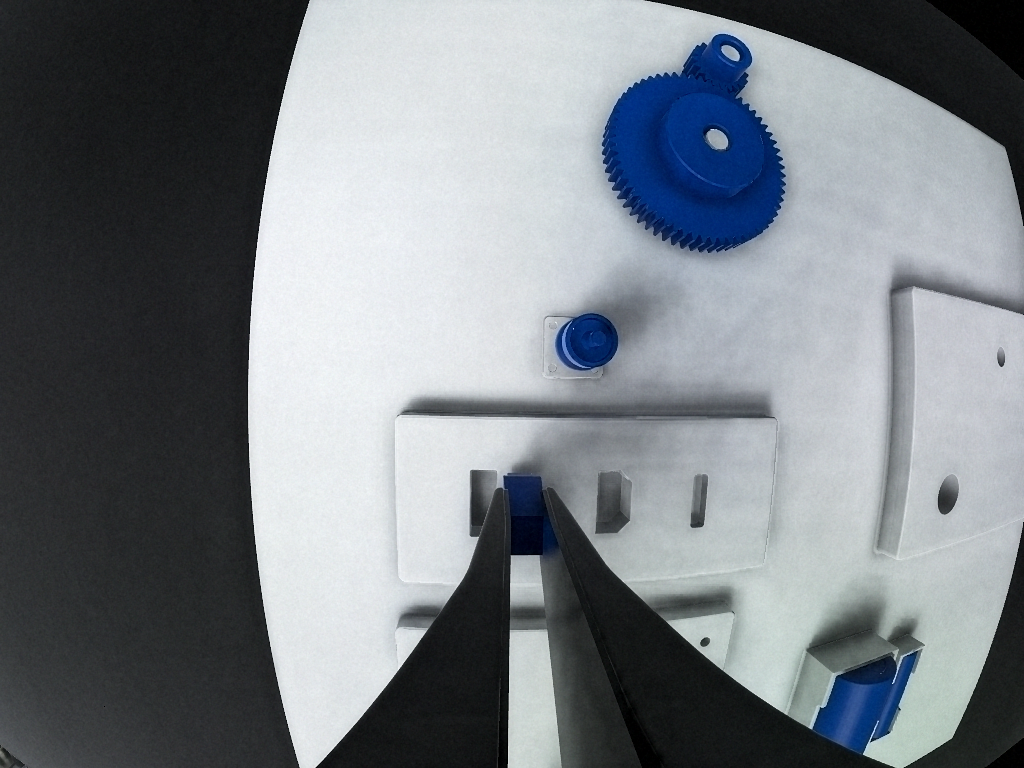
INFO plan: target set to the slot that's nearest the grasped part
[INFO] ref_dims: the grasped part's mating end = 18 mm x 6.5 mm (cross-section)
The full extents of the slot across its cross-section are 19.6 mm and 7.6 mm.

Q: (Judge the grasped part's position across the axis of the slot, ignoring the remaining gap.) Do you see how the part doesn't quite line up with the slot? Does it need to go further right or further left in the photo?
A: It needs to go further left.
